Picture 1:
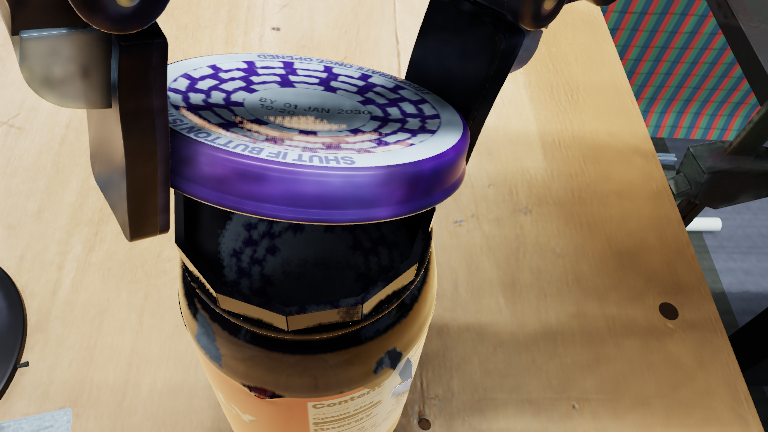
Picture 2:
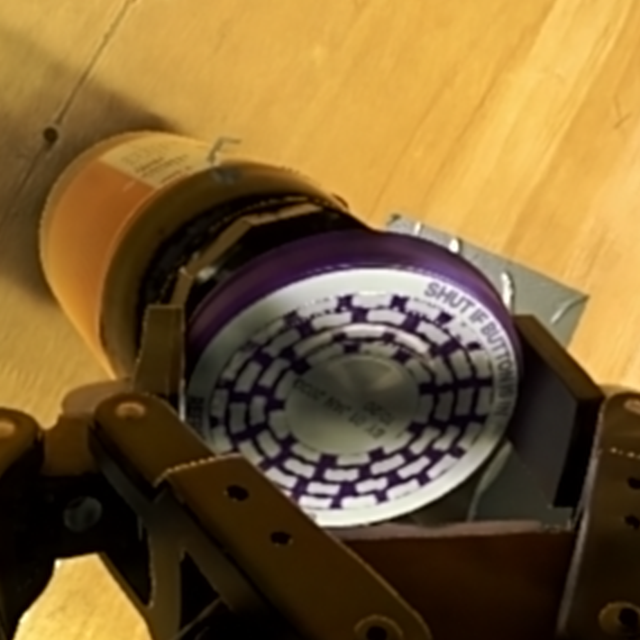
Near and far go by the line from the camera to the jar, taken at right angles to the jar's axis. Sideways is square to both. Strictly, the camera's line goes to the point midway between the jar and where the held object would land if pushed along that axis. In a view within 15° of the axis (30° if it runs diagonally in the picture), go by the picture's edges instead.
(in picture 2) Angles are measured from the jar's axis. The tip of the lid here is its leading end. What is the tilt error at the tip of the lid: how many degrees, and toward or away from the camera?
4° away from the camera

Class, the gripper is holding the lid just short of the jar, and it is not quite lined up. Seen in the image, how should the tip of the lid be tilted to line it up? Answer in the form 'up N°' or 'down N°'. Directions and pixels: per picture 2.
down 26°

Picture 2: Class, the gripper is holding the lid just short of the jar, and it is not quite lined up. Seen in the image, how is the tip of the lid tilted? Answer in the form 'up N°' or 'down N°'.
up 26°
